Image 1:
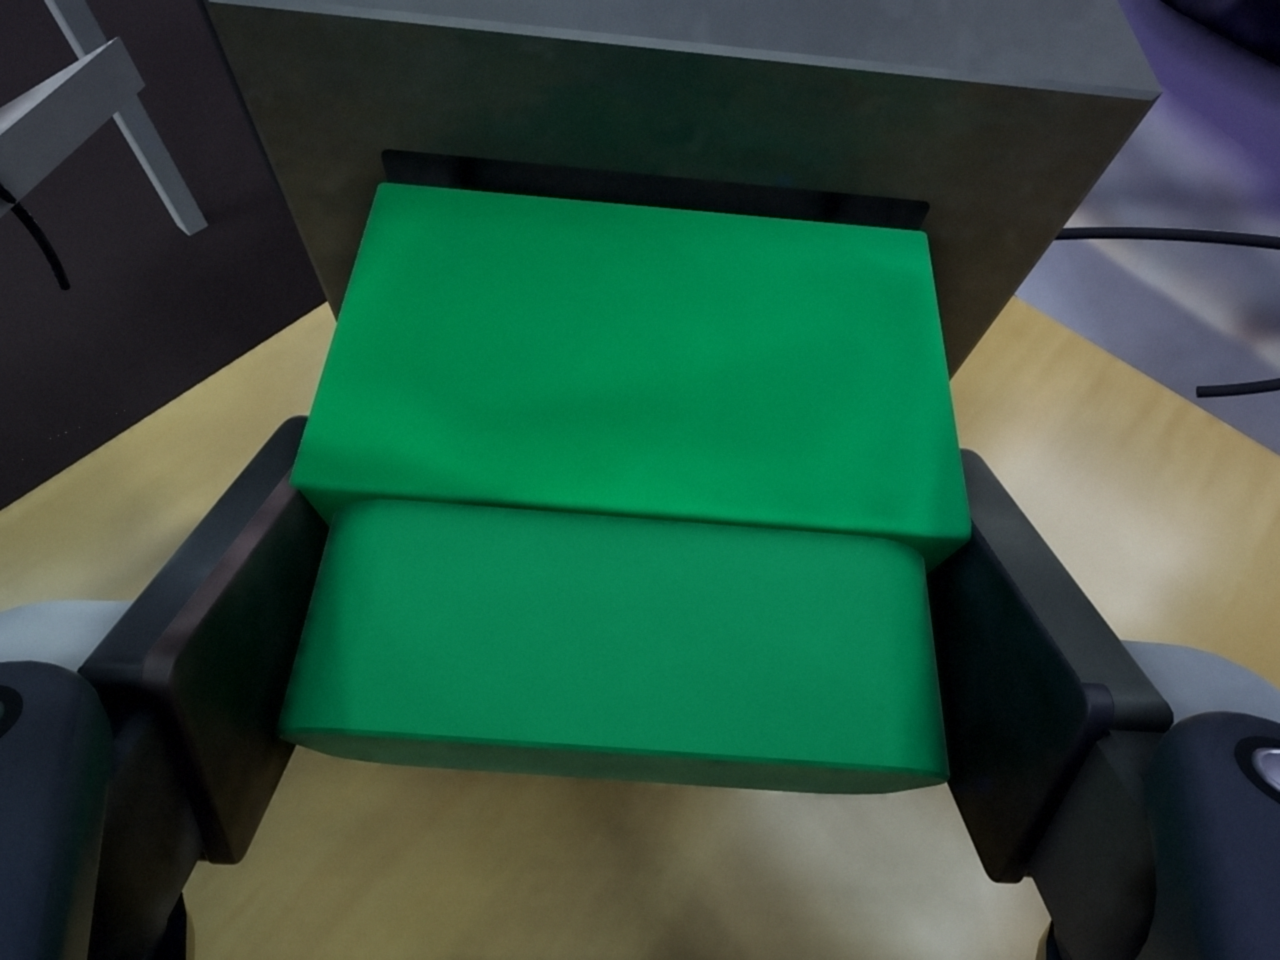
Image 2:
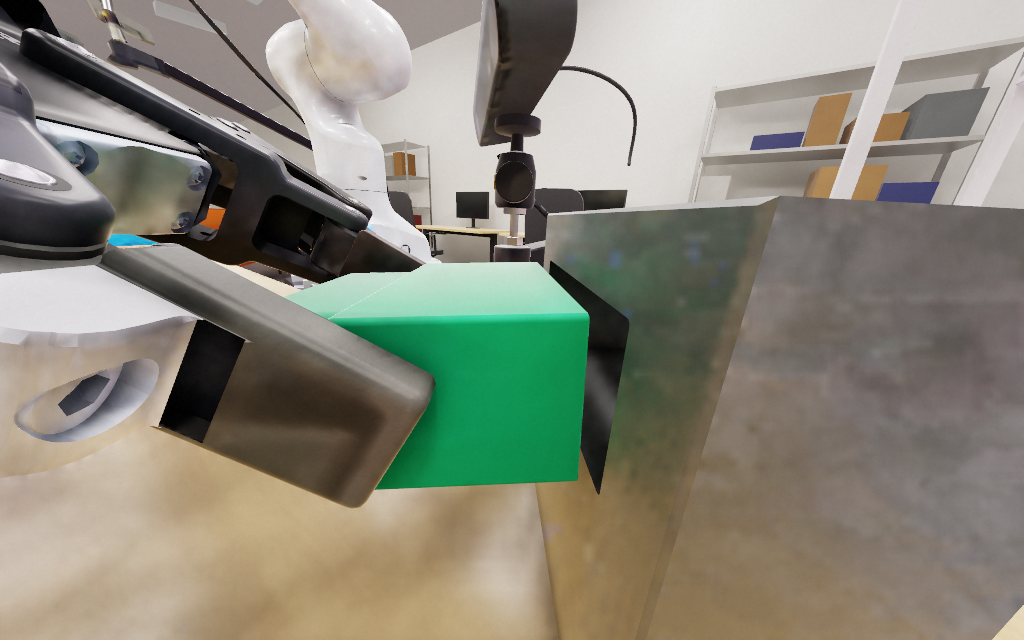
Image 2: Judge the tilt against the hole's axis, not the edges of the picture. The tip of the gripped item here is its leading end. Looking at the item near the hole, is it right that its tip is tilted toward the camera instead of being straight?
Yes
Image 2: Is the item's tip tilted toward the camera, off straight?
Yes.
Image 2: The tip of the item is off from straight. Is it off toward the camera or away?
toward
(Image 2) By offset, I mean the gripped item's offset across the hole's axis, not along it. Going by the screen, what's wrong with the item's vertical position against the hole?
It's high
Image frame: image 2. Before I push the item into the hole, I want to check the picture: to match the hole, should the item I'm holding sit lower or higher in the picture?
lower
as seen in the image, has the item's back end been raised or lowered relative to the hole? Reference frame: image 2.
it's been lowered.
